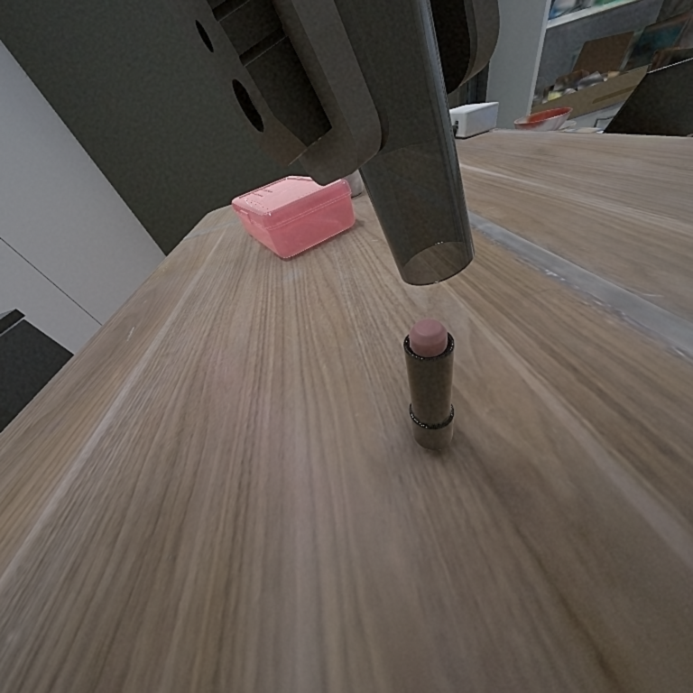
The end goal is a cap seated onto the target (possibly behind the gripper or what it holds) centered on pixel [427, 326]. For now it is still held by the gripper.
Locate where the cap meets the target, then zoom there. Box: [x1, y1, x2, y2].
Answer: [260, 30, 600, 370]
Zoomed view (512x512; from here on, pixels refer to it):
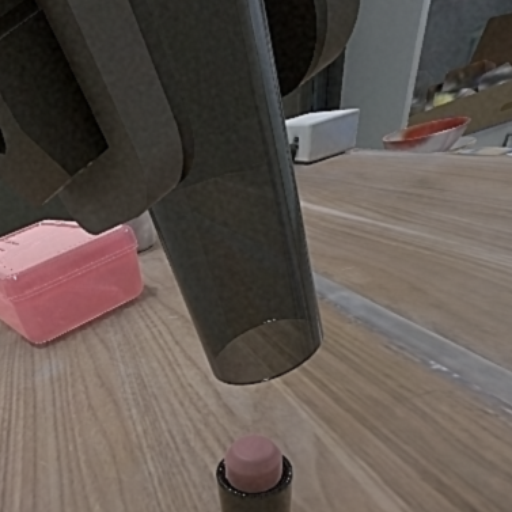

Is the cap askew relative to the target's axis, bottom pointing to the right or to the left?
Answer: Right

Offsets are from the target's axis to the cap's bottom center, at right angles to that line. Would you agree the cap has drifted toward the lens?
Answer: No
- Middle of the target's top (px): x=252, y=446
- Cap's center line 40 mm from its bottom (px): x=173, y=42
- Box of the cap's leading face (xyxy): [212, 317, 323, 385]
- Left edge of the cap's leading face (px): x=212, y=366
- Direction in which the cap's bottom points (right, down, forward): [0.46, 0.64, 0.61]
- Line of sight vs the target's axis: 48.8°
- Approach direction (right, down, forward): [0.24, 0.70, 0.67]
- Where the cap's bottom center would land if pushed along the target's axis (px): x=265, y=438
